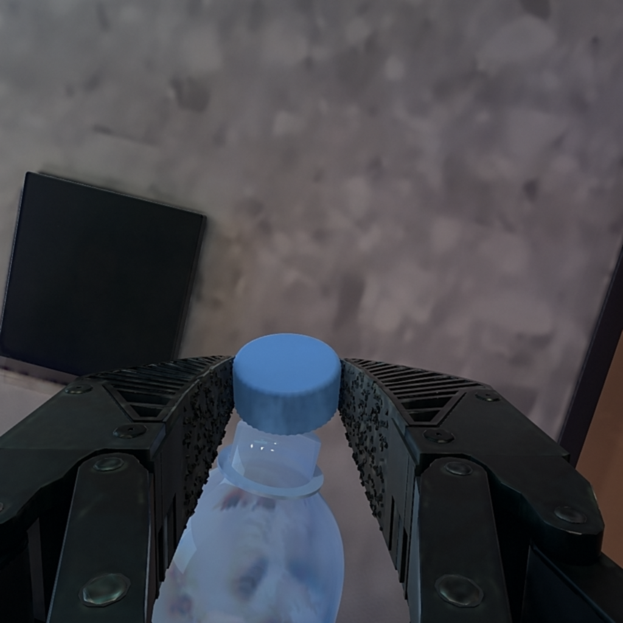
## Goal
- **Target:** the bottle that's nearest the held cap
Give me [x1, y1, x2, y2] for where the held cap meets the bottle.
[230, 350, 430, 550]
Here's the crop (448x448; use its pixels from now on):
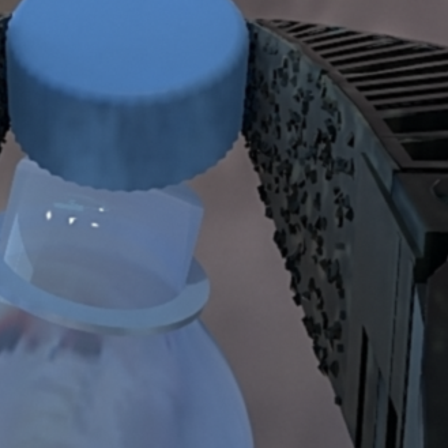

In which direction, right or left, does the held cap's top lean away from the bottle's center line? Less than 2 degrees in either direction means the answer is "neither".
left

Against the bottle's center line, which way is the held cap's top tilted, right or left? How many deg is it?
10 degrees left

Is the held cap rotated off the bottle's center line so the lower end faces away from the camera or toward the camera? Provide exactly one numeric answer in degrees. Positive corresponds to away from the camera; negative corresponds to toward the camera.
21

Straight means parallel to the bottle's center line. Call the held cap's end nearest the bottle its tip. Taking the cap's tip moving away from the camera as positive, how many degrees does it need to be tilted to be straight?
-21°

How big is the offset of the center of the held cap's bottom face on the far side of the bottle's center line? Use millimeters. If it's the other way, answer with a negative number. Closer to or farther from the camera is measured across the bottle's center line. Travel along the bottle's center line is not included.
0.5
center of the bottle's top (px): [110, 187]
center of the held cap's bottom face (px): [126, 110]
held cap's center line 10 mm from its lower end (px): [127, 47]
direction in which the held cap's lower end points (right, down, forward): [-0.04, 0.87, 0.48]
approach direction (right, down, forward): [-0.24, 0.96, 0.15]
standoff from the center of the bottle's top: 10.6 mm
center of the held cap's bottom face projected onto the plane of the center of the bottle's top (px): [108, 185]
